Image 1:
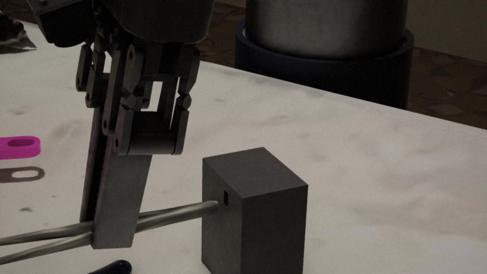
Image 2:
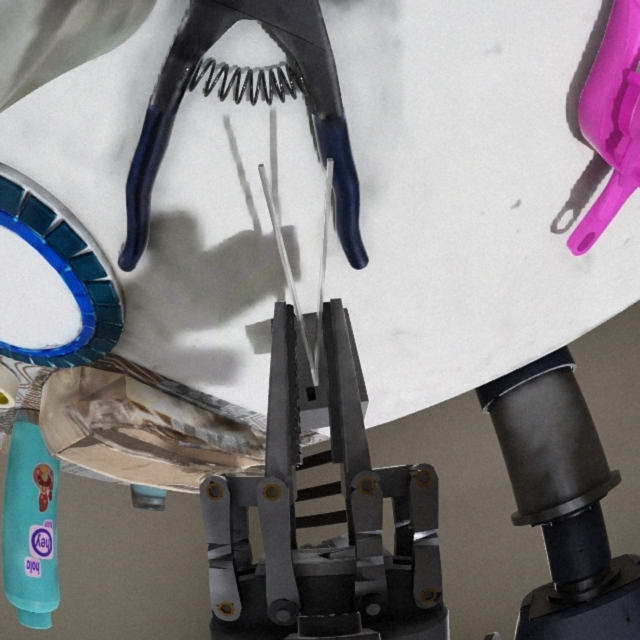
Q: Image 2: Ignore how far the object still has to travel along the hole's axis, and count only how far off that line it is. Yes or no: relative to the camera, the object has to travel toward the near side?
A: Yes

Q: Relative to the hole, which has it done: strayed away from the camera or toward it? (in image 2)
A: away

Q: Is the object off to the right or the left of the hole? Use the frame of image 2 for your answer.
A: It's off to the right.

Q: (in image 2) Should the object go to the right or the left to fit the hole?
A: It should go to the left.
